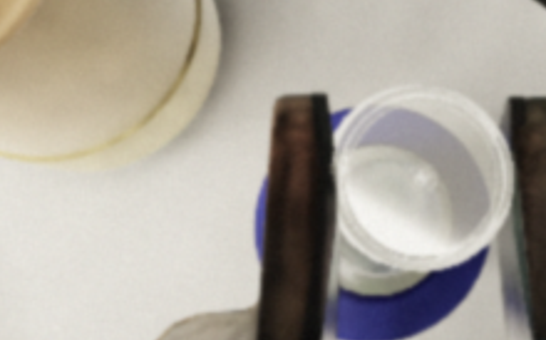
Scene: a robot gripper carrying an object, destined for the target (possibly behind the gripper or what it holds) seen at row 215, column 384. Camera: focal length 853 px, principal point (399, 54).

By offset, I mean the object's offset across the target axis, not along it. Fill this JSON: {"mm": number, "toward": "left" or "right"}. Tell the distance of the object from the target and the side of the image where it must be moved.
{"mm": 4.3, "toward": "left"}
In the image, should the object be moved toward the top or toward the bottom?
Bottom
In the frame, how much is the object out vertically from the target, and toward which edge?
5.8 mm, toward the top edge
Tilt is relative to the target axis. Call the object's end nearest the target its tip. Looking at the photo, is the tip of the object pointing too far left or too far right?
It's pointing too far right.
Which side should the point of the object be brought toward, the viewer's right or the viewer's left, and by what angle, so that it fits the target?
The viewer's left, 3°
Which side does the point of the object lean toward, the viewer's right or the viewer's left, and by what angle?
The viewer's right, 3°
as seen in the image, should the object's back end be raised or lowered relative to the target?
it should be raised.
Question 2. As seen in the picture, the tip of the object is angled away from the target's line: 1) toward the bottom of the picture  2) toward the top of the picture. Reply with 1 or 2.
2
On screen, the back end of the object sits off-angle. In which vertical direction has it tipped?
Down
